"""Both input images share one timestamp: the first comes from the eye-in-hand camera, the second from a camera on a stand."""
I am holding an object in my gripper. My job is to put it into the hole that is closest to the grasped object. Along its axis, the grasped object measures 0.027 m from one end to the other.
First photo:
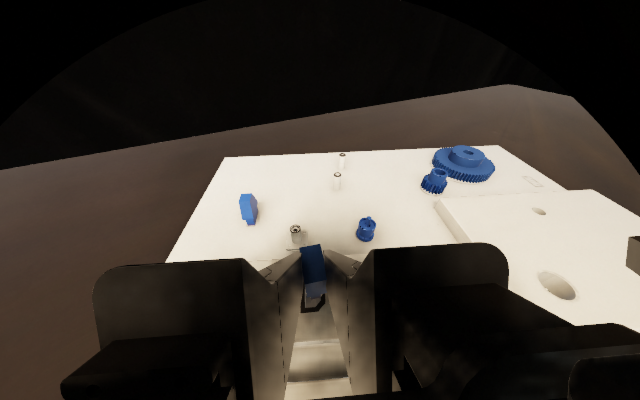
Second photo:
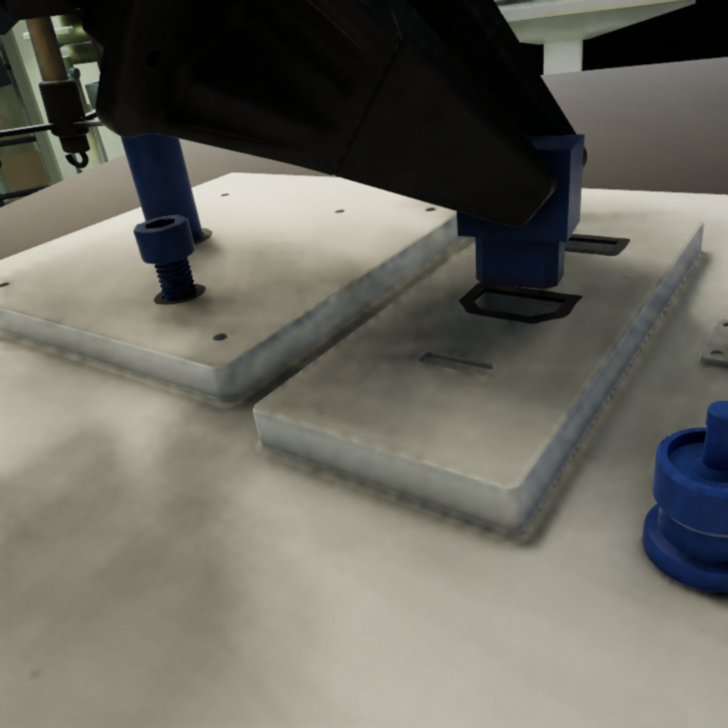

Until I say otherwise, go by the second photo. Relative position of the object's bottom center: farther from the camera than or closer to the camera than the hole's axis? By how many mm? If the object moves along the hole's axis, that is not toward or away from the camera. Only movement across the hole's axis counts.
2.4 mm closer
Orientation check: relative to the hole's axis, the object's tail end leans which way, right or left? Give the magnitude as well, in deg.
1° right
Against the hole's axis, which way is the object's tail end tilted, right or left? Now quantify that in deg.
1° right
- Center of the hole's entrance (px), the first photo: (312, 291)
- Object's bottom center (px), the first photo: (315, 284)
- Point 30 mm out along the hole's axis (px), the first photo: (310, 269)
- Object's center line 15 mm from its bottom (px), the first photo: (313, 273)
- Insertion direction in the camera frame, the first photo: [0.01, 0.72, 0.69]
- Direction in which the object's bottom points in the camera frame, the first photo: [0.02, 0.73, 0.68]
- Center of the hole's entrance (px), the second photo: (514, 302)
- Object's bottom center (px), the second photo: (518, 278)
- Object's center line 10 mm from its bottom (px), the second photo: (518, 231)
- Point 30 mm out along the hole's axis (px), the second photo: (512, 157)
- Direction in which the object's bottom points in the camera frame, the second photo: [0.11, 0.87, 0.49]
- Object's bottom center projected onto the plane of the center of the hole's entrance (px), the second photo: (518, 307)
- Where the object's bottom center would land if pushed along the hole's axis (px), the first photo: (315, 288)
